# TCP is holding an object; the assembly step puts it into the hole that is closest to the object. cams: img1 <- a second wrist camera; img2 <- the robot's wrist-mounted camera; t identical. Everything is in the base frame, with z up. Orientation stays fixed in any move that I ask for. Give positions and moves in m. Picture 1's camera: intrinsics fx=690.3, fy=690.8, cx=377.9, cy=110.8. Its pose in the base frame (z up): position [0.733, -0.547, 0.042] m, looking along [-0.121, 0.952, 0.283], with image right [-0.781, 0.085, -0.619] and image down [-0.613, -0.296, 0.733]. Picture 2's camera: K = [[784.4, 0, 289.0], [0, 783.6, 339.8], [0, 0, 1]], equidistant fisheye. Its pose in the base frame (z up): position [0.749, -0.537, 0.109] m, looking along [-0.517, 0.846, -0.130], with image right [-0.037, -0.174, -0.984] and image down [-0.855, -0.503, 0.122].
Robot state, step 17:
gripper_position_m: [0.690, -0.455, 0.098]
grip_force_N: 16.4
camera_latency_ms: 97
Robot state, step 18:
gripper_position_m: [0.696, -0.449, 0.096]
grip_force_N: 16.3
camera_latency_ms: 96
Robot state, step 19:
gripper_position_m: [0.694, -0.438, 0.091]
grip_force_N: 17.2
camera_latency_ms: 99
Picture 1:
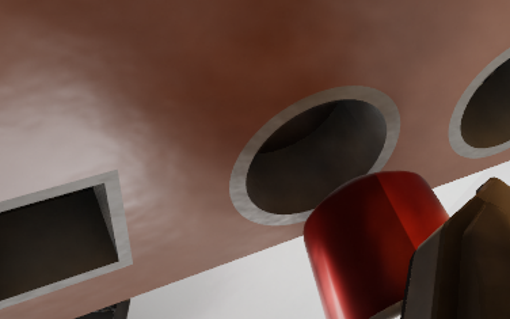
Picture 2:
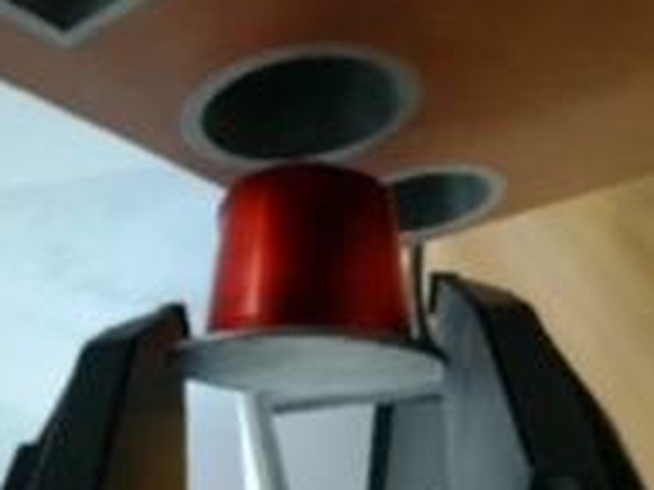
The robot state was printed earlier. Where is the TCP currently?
[0.694, -0.438, 0.091]
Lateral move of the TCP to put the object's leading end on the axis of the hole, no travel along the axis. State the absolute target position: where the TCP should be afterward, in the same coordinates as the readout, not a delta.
[0.697, -0.441, 0.091]
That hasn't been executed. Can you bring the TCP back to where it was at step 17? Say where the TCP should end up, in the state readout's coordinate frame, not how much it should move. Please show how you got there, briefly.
Now at [0.694, -0.438, 0.091]
Move by [-0.004, -0.017, 0.007]
x: 0.694 - 0.004 = 0.690
y: -0.438 - 0.017 = -0.455
z: 0.091 + 0.007 = 0.098
=> [0.690, -0.455, 0.098]
